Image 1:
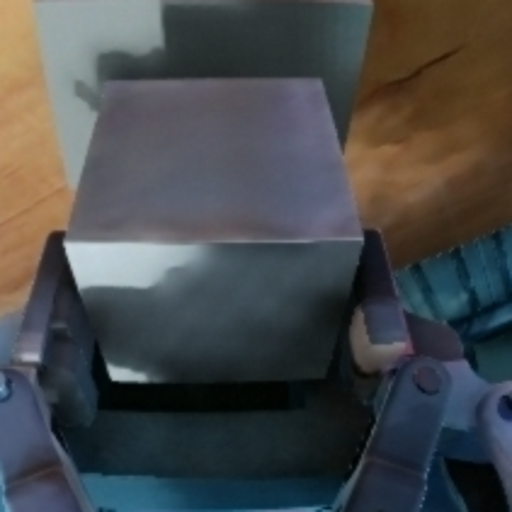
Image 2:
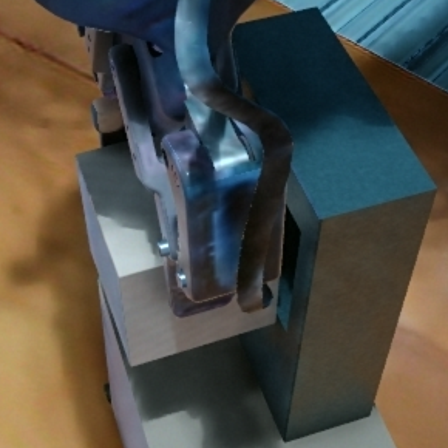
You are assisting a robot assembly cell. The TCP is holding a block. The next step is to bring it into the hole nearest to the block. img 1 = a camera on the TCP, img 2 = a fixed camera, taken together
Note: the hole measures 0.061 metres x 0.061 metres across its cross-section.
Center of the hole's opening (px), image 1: [193, 317]
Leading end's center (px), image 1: [217, 296]
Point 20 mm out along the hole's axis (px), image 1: [189, 279]
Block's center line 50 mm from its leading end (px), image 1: [214, 174]
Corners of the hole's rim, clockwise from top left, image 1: [104, 239], [286, 238], [305, 408], [80, 408]
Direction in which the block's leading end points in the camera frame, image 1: [-0.01, 0.77, 0.64]
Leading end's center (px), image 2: [250, 220]
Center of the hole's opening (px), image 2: [261, 222]
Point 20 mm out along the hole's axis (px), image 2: [211, 235]
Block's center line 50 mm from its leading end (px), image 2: [125, 255]
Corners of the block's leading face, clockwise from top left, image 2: [224, 114], [283, 230], [276, 323], [224, 212]
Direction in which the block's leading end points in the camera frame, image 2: [0.95, -0.26, 0.19]
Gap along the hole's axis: 1.3 mm
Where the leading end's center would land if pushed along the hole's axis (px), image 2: [253, 219]
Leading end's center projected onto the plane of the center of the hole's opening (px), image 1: [217, 299]
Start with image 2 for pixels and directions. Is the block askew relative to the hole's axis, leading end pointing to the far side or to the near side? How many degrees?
Near side, 1 degree
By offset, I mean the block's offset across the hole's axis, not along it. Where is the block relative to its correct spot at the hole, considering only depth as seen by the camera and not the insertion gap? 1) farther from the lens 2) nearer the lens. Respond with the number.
1
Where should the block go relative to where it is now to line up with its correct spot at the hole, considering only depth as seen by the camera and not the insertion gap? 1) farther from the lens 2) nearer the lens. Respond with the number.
2
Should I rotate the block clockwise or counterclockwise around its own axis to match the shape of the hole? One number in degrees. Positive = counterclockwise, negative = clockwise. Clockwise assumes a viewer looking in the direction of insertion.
0
